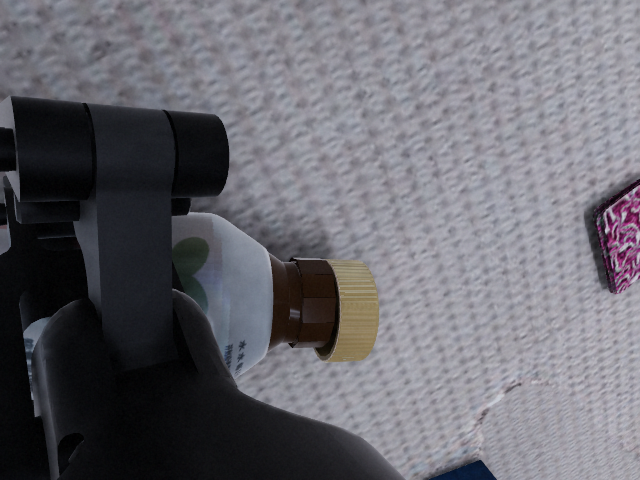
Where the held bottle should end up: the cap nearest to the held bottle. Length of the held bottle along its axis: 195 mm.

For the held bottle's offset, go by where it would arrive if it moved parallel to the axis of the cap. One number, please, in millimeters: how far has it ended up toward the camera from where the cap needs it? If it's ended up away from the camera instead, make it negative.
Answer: +2.0 mm

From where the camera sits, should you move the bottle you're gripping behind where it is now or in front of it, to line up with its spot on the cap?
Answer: Behind

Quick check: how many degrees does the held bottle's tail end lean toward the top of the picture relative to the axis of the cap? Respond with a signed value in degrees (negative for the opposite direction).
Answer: 0

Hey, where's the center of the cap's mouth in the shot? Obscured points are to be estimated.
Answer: (322, 309)

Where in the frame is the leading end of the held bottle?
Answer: (321, 301)

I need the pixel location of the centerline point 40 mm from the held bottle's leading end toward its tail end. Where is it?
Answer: (210, 302)

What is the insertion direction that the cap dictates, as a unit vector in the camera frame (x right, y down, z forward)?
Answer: [0.95, 0.05, 0.31]

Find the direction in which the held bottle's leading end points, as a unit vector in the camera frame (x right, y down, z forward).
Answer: [0.95, 0.04, 0.30]

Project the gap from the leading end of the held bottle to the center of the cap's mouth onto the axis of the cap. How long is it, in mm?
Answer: 1.1 mm

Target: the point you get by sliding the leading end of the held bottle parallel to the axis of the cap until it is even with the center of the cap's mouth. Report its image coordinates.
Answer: (323, 301)

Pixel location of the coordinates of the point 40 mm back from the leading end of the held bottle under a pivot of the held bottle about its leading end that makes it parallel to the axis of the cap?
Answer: (210, 301)
